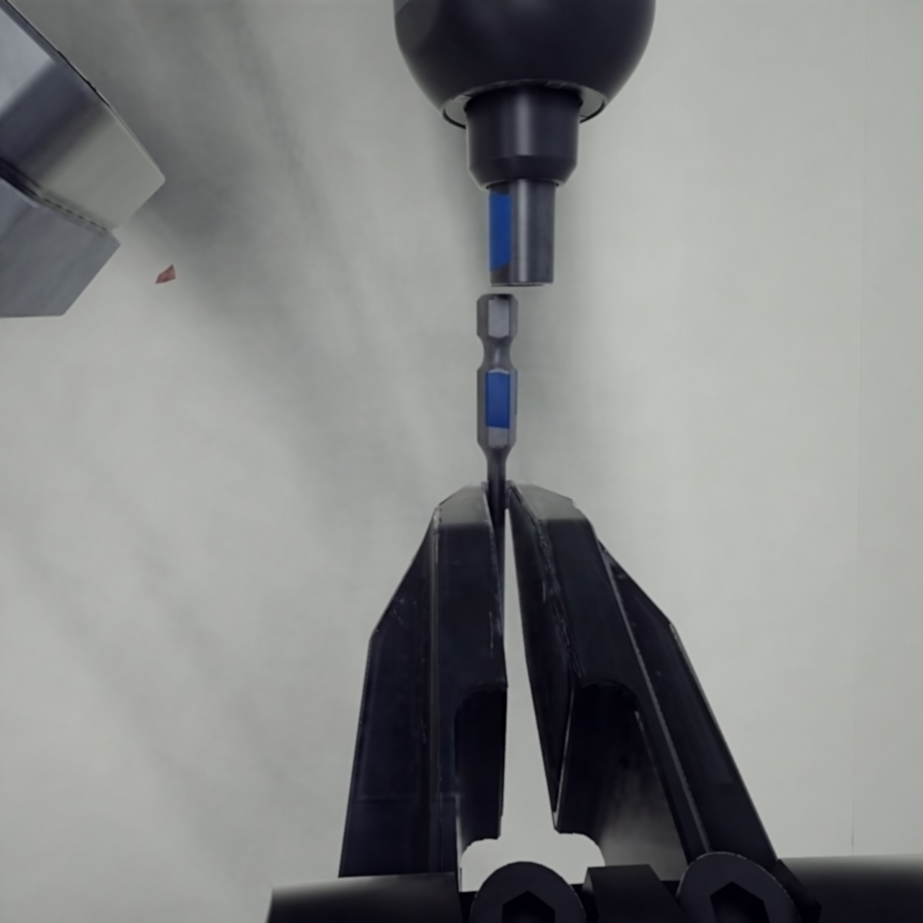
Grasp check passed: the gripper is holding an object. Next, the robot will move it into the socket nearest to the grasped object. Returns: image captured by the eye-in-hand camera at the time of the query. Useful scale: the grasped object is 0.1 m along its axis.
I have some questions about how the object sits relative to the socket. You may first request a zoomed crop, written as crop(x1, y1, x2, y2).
crop(420, 240, 620, 440)
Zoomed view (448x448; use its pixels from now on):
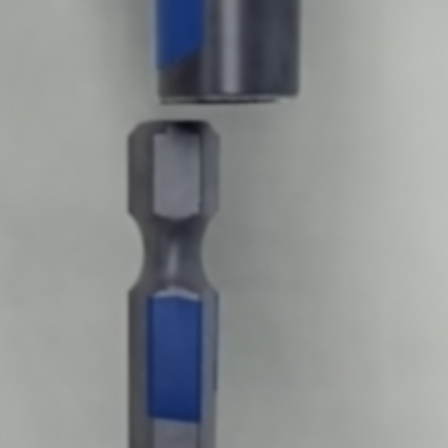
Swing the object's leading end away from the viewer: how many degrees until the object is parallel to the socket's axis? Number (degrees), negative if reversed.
-1
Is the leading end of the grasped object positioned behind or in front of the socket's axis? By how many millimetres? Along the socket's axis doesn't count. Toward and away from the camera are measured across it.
Hard to tell from this view: probably between 4.0 mm behind and 17.0 mm behind. I'd look again from closer, or from another side.
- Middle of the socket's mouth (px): [227, 101]
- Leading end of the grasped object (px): [173, 120]
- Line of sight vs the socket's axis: 88°
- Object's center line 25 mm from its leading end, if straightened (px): [174, 444]
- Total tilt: 1°
